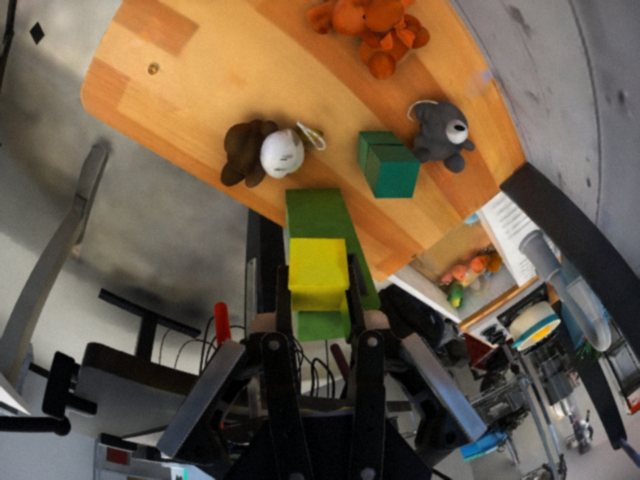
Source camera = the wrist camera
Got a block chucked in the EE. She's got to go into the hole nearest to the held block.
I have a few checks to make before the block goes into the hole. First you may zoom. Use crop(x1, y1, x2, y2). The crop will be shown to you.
crop(230, 210, 410, 390)
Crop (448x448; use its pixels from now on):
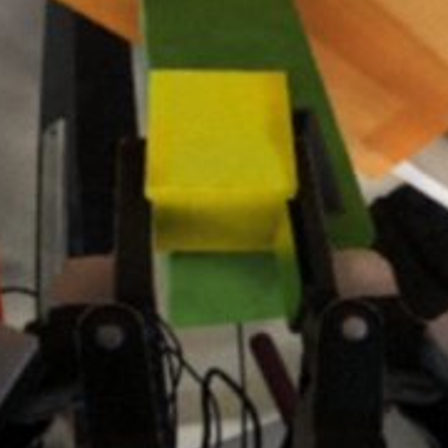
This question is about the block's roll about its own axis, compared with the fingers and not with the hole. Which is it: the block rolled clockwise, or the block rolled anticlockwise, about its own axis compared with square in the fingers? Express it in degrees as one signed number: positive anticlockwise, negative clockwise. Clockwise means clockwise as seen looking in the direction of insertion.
0
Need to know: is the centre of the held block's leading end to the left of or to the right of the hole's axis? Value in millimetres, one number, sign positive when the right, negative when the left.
-10
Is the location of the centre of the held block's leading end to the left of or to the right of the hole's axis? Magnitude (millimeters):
Left, 10 mm
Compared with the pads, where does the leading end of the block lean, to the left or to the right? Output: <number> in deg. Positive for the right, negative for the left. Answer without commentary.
0
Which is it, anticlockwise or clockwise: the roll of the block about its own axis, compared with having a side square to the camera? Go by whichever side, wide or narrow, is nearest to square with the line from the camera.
Anticlockwise
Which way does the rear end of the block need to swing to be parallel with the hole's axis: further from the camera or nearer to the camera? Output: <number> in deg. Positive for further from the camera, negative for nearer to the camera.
9
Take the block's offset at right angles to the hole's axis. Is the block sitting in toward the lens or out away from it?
in
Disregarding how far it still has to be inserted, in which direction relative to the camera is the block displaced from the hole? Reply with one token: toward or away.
toward
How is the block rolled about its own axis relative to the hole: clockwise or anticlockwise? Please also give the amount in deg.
Clockwise, 6°
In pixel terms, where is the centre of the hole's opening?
[259, 162]
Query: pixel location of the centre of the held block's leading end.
[213, 195]
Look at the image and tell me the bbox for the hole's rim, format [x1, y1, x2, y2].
[185, 110, 340, 223]
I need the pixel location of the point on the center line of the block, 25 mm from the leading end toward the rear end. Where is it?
[218, 137]
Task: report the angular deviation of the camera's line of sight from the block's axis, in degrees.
28°
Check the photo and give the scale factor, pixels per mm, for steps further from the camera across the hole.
3.0
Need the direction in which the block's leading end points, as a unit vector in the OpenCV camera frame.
[-0.06, 0.62, 0.78]
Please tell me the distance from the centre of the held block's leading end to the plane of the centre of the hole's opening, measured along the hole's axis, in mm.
5 mm
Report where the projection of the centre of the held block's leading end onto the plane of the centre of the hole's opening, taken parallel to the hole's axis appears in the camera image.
[212, 206]
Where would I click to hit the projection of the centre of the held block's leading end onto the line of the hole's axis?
[261, 151]
